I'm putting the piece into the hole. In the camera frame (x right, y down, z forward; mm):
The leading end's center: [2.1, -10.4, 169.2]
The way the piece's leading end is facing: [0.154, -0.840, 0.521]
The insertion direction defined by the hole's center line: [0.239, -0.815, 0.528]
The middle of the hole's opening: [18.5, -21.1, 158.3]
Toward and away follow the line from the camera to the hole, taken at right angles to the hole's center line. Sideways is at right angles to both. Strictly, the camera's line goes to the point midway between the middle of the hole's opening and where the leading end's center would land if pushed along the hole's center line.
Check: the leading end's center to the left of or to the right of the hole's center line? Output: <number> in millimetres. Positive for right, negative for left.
-13.4

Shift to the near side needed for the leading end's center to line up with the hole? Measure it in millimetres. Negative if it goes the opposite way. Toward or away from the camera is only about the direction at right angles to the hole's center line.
16.7

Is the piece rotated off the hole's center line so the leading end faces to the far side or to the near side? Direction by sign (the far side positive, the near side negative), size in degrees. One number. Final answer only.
-1

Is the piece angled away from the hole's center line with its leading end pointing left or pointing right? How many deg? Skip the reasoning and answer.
left, 5°
